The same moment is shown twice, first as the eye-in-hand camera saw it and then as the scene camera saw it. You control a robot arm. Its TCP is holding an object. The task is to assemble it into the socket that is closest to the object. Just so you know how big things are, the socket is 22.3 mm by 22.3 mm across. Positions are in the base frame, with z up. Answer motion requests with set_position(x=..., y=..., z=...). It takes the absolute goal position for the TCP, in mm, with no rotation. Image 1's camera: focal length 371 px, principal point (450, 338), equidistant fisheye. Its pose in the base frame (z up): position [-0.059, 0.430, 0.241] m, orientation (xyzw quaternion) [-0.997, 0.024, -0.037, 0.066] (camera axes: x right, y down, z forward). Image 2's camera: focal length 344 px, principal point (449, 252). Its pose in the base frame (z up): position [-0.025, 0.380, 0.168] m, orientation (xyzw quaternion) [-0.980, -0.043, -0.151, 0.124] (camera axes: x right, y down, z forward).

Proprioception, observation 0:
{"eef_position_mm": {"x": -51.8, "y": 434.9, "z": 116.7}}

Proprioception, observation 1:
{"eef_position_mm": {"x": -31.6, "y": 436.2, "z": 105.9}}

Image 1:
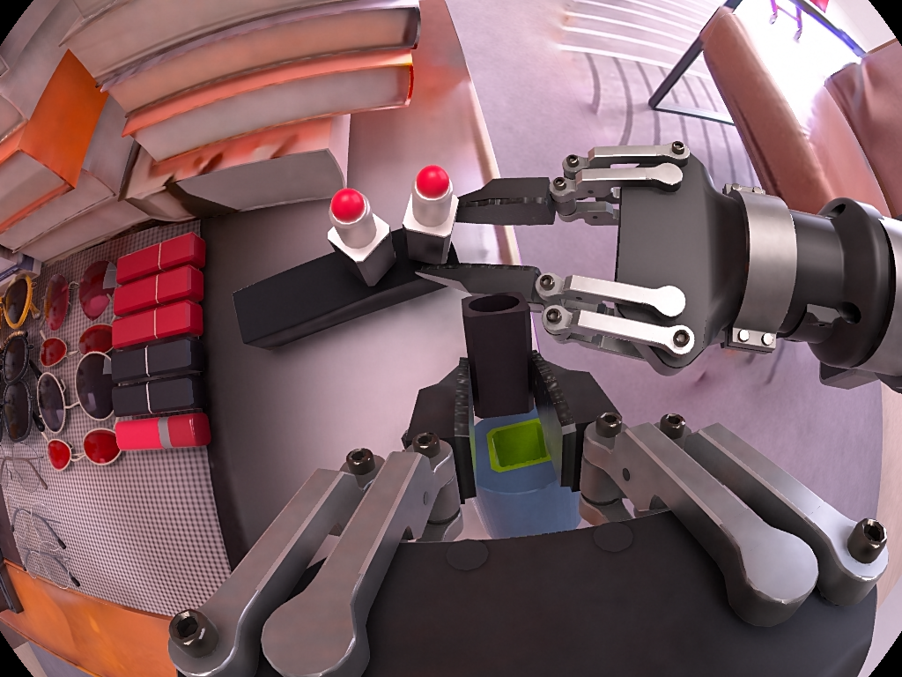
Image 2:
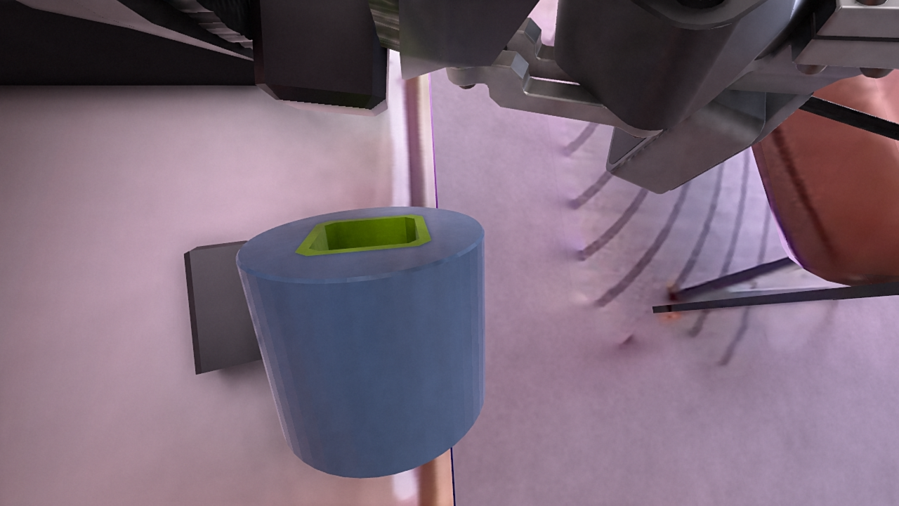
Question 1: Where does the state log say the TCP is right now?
{"x": -31.6, "y": 436.2, "z": 105.9}
